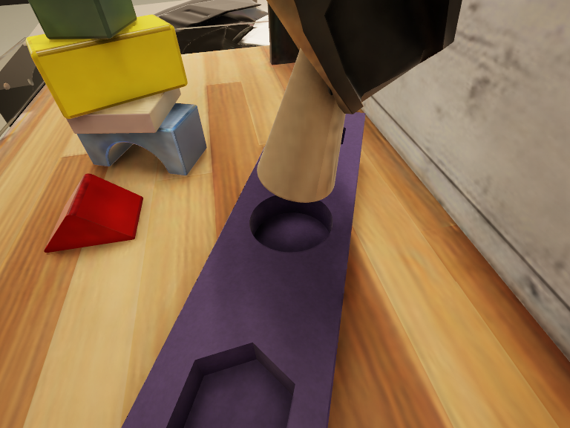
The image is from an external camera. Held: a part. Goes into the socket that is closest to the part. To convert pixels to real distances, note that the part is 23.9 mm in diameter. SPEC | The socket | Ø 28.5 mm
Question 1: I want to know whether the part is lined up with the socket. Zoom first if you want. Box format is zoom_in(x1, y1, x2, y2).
zoom_in(190, 50, 440, 300)
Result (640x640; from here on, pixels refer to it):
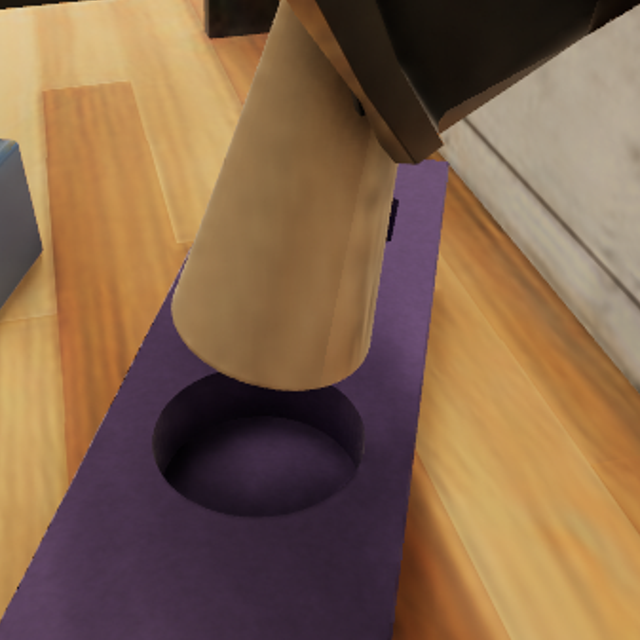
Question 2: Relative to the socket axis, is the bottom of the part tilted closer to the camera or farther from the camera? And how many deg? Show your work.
If it were straight, the part would be seen about 53° from end-on
It's seen about 53° from end-on
Its rear end leans 53 - 53 = 0°
Answer: 0°
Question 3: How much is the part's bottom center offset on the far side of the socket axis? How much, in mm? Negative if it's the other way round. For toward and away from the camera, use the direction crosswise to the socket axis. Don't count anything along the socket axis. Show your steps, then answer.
Bottom at (270, 324), socket at (258, 434)
Gap along the axis ≈ 18.1 mm
Pushed straight in, it lands at (272, 432)
Its miss has a component of 2.1 px farther from the camera
Scale that way ≈ 5.27 px/mm
Offset = 2.1 / 5.27 = 0.4 mm
Answer: 0.4
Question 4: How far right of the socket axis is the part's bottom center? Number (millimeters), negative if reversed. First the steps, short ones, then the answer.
Bottom at (270, 324), socket at (258, 434)
Gap along the axis ≈ 18.1 mm
Pushed straight in, it lands at (272, 432)
Its miss has a component of 14.1 px right
Scale that way ≈ 7.45 px/mm
Offset = 14.1 / 7.45 = 1.9 mm
Answer: 1.9
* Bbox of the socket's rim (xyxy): [152, 365, 365, 516]
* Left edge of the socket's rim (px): (152, 436)
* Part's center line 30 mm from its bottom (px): (335, 75)
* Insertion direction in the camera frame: [0.04, 0.72, 0.69]
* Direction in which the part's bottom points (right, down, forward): [-0.18, 0.70, 0.70]
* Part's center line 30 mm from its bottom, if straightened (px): (266, 68)
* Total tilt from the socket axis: 12°
